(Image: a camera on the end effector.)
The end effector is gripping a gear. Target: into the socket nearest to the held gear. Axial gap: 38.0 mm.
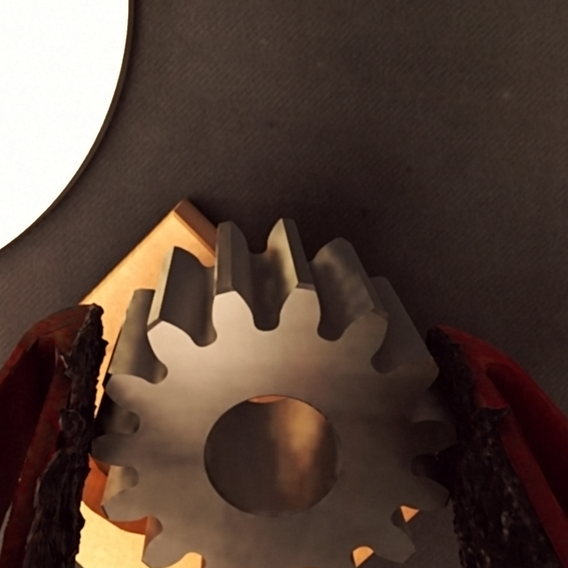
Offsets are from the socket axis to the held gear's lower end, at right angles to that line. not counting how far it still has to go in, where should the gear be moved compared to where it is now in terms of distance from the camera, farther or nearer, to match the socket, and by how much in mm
farther, 32.3 mm
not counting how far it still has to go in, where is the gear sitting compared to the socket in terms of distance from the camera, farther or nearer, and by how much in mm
nearer, 32.3 mm
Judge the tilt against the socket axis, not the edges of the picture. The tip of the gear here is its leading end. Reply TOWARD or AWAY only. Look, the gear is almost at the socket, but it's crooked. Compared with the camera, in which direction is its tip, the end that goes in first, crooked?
TOWARD
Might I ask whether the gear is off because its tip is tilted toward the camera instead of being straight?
Yes
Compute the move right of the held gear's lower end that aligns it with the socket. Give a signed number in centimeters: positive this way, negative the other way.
-1.50
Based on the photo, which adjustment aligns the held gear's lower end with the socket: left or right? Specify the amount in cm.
1.50 cm left
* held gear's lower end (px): (262, 354)
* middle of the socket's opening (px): (160, 437)
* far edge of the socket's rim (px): (144, 537)
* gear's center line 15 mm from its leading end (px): (268, 409)
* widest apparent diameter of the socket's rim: 211 px
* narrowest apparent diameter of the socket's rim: 202 px
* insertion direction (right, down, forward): [0.05, -0.08, 1.00]
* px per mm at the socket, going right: 4.9
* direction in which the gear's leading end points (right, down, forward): [0.02, -0.24, 0.97]
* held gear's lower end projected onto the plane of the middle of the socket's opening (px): (259, 294)
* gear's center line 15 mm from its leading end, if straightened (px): (265, 391)
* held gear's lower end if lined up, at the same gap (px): (130, 543)
